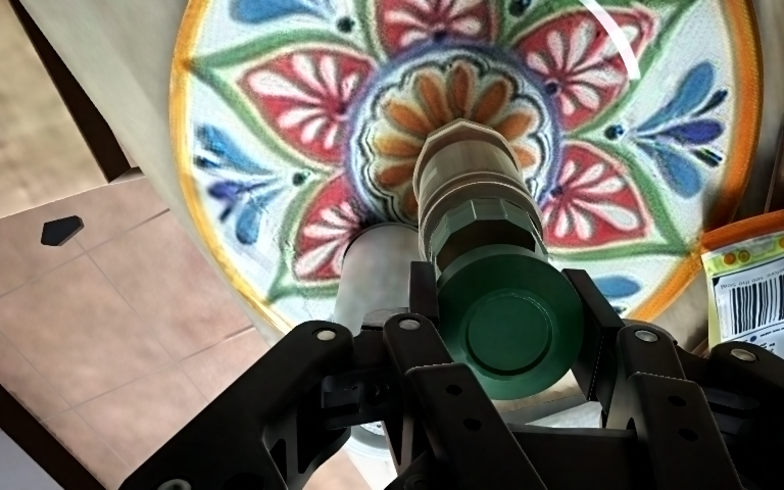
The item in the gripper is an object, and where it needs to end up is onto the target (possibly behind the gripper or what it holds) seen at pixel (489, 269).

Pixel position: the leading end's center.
[498, 311]
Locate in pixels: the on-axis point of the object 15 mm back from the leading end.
[506, 330]
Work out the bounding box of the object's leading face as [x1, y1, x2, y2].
[429, 243, 568, 374]
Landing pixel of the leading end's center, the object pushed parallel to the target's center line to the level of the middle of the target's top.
[495, 298]
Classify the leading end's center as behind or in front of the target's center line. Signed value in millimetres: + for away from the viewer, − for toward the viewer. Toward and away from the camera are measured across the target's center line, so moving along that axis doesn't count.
10
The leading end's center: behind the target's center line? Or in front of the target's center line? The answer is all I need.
behind
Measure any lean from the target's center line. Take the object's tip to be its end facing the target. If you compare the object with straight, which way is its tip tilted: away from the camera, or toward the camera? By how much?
Away from the camera, 12.2 degrees
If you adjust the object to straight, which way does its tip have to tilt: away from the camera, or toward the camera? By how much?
Toward the camera, 12.2 degrees
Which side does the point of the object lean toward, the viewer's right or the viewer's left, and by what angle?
The viewer's left, 3.5°
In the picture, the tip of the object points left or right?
left
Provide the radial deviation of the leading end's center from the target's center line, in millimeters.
10 mm
